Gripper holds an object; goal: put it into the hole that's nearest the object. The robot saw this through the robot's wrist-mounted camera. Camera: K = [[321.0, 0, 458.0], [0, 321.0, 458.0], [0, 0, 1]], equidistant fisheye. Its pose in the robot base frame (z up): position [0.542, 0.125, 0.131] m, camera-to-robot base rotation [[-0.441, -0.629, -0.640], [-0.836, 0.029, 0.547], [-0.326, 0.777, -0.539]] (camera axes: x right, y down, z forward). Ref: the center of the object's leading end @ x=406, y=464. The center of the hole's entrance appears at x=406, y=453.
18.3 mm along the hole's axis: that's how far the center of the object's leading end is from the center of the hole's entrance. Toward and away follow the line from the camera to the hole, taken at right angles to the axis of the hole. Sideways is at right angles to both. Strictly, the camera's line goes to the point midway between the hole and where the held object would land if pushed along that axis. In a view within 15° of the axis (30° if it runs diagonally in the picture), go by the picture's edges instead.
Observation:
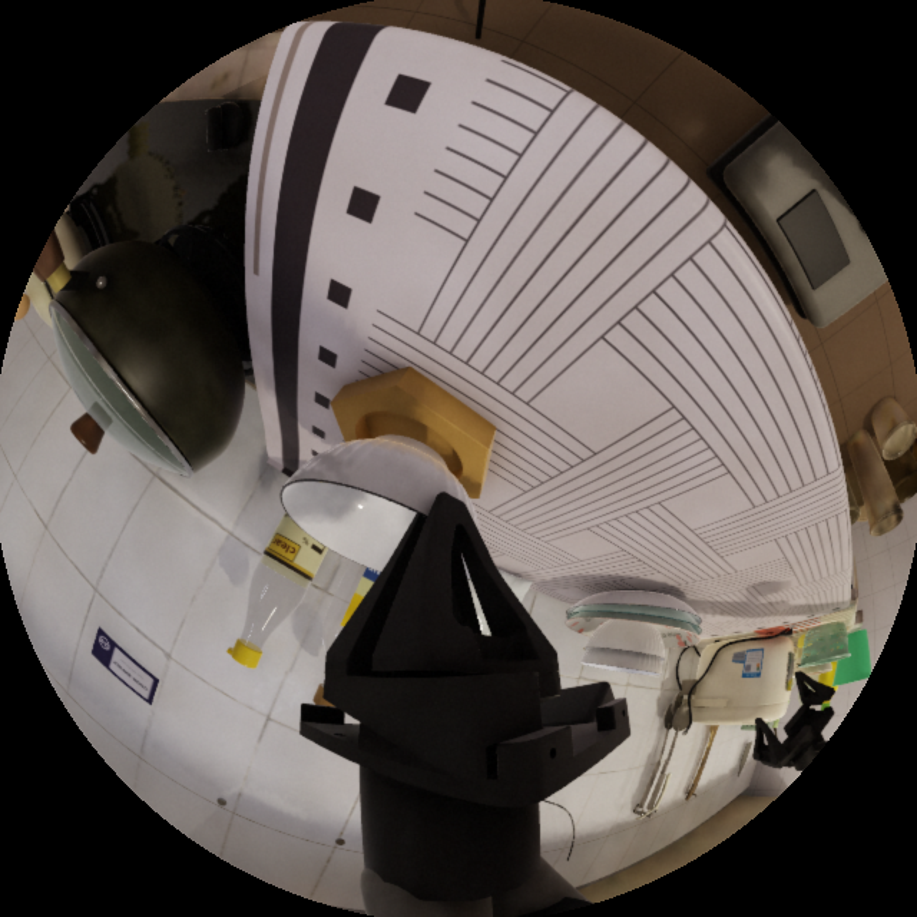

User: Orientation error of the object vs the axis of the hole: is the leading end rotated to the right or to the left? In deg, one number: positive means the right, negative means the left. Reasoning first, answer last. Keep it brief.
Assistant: Leading end at x=406, y=464
50 mm back along its center line: x=378, y=535
If it were straight, that would be at x=371, y=535
The difference has a component of 6.7 px to the right
At about 1.81 px/mm, that's 6.7 / 1.81 = 3.7 mm
Its rear end leans asin(3.7 / 50) = 4° that way, so its leading end points to the left
=> -4
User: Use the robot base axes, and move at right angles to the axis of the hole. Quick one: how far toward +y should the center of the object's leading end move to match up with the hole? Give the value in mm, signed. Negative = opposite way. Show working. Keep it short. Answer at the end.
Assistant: Move to the right ≈ -3.4 mm, along [-0.77, -0.64, 0.00]
Move further from the camera ≈ 20.1 mm, along [-0.64, 0.77, 0.00]
y: -3.4 × -0.64 + 20.1 × 0.77 = 17.7 mm
=> 17.7
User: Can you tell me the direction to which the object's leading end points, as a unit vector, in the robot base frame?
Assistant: [0.00, 0.12, -0.99]
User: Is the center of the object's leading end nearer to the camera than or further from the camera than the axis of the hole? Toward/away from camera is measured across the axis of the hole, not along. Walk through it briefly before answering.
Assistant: Leading end at x=406, y=464, hole at x=406, y=453
Gap along the axis ≈ 18.3 mm
Pushed straight in, it lands at x=418, y=442
Its miss has a component of 15.1 px nearer to the camera
Scale that way ≈ 0.75 px/mm
Offset = 15.1 / 0.75 = 20.1 mm
=> Nearer
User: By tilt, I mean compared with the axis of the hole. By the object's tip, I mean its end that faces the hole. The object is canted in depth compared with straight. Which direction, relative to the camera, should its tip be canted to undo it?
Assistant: Toward the camera
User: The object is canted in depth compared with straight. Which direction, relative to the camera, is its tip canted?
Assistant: Away from the camera
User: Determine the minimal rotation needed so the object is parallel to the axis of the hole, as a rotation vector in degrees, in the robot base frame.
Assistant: [-7, 0, 0]
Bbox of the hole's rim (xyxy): [355, 411, 462, 487]
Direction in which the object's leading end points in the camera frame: [0.22, -0.76, 0.60]
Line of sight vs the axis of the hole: 61°
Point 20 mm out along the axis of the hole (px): x=394, y=476
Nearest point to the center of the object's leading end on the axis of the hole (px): x=395, y=474
